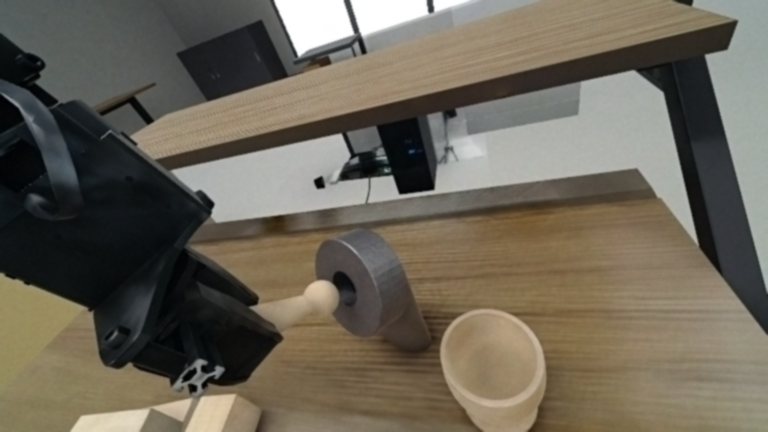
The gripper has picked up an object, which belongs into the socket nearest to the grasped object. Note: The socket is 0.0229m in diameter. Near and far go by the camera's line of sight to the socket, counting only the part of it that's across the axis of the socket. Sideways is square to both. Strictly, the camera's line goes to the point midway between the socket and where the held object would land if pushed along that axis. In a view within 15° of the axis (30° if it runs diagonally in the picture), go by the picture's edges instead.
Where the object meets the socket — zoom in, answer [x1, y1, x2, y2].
[230, 220, 380, 370]
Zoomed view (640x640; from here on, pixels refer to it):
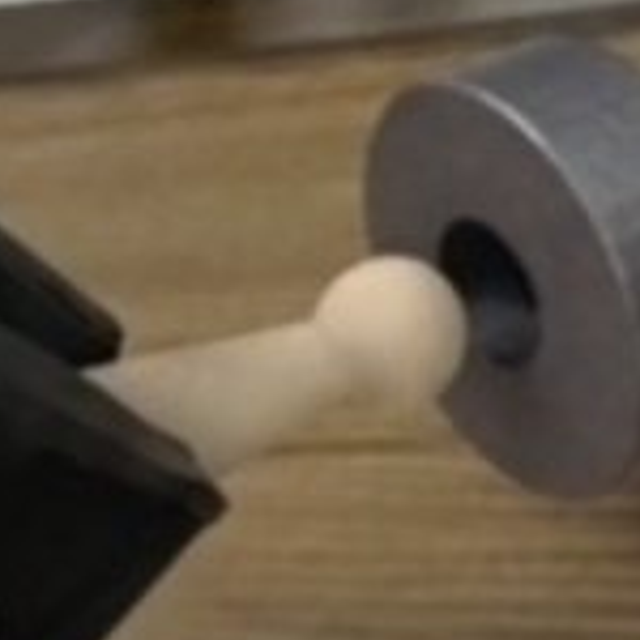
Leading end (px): (454, 306)
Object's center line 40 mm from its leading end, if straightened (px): (180, 448)
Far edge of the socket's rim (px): (452, 312)
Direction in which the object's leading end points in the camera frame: [0.77, -0.21, 0.60]
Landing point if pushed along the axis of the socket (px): (486, 290)
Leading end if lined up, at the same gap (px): (456, 310)
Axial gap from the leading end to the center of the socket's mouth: 5.6 mm
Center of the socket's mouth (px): (487, 294)
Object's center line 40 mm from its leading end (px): (166, 428)
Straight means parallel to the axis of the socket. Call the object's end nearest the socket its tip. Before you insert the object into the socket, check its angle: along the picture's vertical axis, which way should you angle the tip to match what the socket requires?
Up
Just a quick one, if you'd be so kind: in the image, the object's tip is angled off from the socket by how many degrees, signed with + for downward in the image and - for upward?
+4°
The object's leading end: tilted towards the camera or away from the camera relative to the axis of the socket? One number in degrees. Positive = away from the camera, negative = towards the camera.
-4
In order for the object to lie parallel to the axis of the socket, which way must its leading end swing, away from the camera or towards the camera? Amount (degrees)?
Away, 4°
